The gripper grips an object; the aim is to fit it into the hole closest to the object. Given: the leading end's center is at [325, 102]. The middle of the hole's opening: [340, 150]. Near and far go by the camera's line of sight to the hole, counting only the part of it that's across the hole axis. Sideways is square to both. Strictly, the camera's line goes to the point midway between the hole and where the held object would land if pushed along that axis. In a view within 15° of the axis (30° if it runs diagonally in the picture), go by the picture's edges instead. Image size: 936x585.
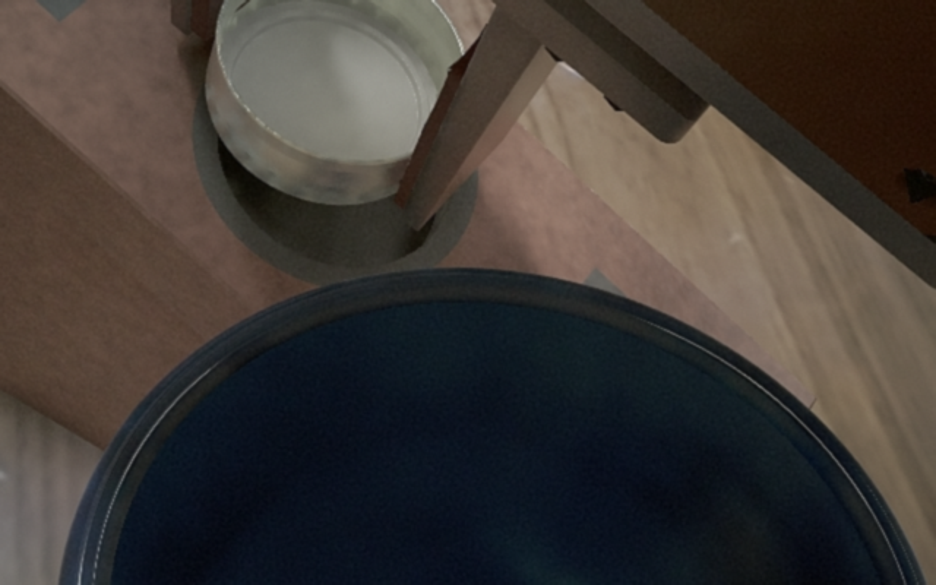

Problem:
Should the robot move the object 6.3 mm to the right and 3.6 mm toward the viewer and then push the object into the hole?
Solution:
No. Tilt the object's tail end 6° to the right and 3° toward the viewer, pivoting on its leading end. Then make that move, and slide it straight in.
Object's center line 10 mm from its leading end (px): [339, 66]
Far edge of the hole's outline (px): [397, 66]
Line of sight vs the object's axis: 36°
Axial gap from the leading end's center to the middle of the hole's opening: 3.6 mm
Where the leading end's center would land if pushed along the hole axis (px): [318, 112]
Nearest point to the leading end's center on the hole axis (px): [347, 141]
